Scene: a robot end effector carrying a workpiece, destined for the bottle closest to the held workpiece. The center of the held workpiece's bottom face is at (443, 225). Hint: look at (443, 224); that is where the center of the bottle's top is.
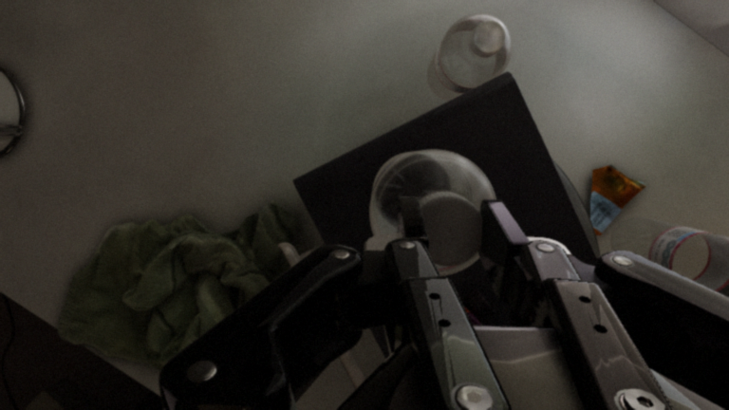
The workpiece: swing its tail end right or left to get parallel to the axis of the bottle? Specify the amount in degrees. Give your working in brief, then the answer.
Leading end at (443, 225)
10 mm back along its center line: (447, 230)
If it were straight, that would be at (447, 230)
The difference has a component of 0.2 px right
At about 2.68 px/mm, that's 0.2 / 2.68 = 0.1 mm
Its tail end leans asin(0.1 / 10) = 1° that way, so its leading end points left
Final answer: Left, 1°
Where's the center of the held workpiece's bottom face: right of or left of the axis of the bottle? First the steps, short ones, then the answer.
Leading end at (443, 225), bottle at (443, 224)
Gap along the axis ≈ 13.4 mm
Pushed straight on, it lands at (438, 220)
Its miss has a component of 4.1 px left
Scale that way ≈ 2.35 px/mm
Offset = 4.1 / 2.35 = 1.7 mm
Final answer: Left
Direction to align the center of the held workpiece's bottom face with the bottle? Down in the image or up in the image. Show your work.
Leading end at (443, 225), bottle at (443, 224)
Gap along the axis ≈ 13.4 mm
Pushed straight on, it lands at (438, 220)
Its miss has a component of 3.4 px up in the image
Scale that way ≈ 2.31 px/mm
Offset = 3.4 / 2.31 = 1.5 mm
Final answer: Down
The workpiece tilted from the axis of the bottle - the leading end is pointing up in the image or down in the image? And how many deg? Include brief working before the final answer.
Leading end at (443, 225)
10 mm back along its center line: (447, 230)
If it were straight, that would be at (447, 230)
The difference has a component of 0.2 px up in the image
At about 2.63 px/mm, that's 0.2 / 2.63 = 0.1 mm
Its tail end leans asin(0.1 / 10) = 1° that way, so its leading end points down in the image
Final answer: Down, 1°
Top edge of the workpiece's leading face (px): (444, 191)
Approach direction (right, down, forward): [0.03, -0.12, 0.99]
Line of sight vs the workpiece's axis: 13°
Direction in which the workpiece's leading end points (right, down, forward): [0.02, -0.11, 0.99]
